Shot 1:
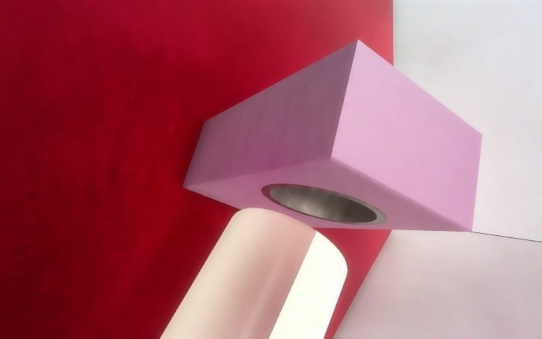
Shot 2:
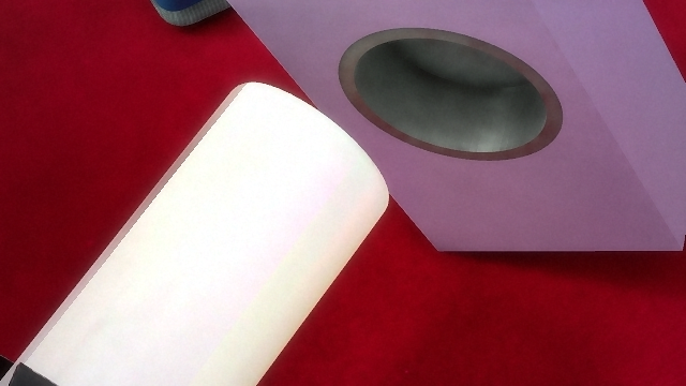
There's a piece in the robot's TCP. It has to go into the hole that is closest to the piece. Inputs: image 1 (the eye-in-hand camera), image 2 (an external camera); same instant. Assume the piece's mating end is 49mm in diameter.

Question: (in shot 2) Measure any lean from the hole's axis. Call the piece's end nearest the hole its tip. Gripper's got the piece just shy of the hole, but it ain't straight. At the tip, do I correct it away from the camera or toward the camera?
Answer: Away

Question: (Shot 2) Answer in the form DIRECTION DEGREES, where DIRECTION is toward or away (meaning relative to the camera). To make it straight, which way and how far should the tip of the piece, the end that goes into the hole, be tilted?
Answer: away 6

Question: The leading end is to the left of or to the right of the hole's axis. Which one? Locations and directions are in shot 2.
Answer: Left

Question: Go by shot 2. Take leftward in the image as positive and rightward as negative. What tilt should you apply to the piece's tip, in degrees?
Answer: 18°

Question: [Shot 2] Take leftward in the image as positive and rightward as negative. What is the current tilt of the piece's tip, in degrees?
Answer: -18°
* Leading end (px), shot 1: (288, 244)
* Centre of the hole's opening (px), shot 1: (322, 206)
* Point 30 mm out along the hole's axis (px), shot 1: (307, 269)
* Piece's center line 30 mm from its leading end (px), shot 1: (253, 317)
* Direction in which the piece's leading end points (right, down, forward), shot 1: [0.43, -0.74, 0.51]
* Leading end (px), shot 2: (312, 146)
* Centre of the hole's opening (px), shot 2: (449, 98)
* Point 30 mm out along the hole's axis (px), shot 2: (421, 196)
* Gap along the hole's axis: 25 mm
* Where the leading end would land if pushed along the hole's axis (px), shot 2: (338, 67)
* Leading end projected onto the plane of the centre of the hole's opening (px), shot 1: (303, 185)

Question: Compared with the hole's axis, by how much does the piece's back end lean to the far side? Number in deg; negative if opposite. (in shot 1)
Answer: -16

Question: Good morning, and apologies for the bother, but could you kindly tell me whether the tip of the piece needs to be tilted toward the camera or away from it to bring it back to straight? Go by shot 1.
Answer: Toward

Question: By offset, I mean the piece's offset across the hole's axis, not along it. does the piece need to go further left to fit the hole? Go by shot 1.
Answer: no
